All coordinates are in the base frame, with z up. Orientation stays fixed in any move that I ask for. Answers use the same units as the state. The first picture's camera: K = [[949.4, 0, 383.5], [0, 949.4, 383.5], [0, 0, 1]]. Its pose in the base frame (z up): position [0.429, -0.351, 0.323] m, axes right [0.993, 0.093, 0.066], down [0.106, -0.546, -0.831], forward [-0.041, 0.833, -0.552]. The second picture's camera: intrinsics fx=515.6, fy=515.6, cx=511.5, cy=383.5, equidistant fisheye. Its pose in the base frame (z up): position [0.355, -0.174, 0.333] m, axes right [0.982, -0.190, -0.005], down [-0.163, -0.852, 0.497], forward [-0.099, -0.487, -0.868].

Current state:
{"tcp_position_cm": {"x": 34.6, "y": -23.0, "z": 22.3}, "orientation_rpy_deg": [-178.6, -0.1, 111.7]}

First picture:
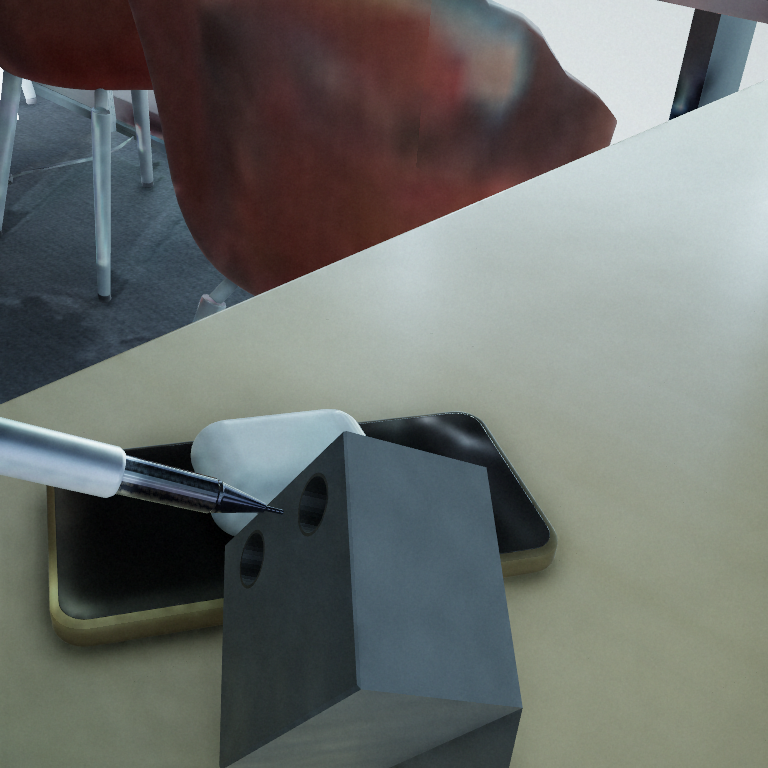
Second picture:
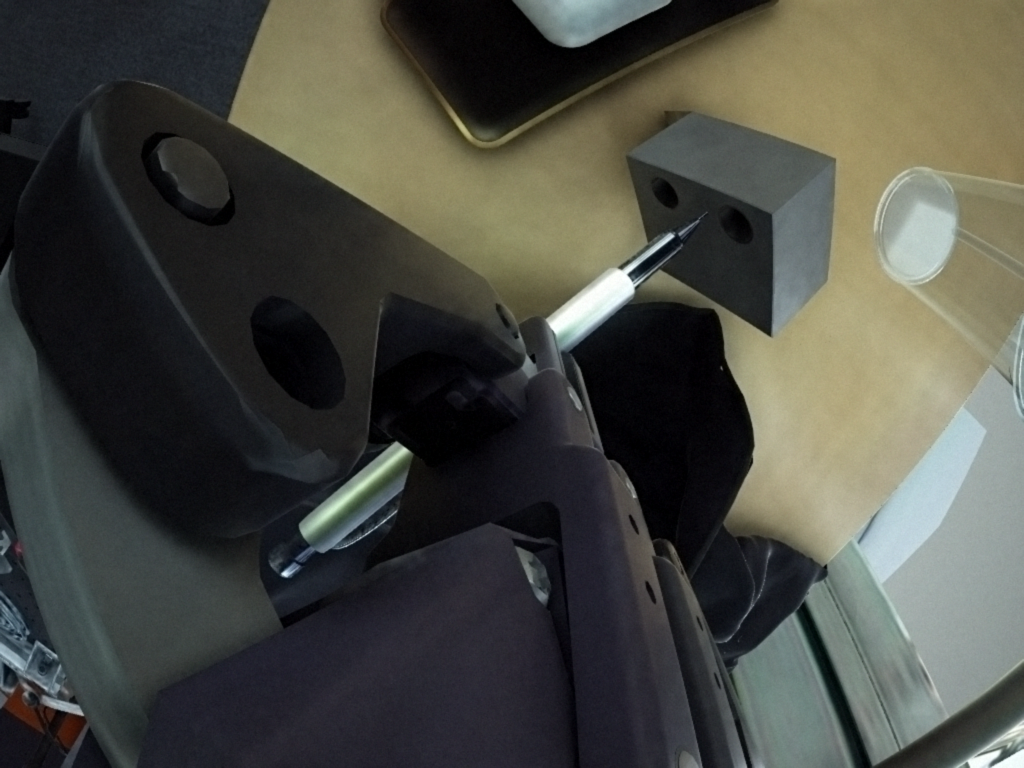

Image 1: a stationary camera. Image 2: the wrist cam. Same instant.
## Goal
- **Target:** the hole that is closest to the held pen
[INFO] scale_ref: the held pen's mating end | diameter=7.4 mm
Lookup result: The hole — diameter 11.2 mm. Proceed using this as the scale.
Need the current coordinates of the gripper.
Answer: {"x": 34.6, "y": -23.0, "z": 22.3}
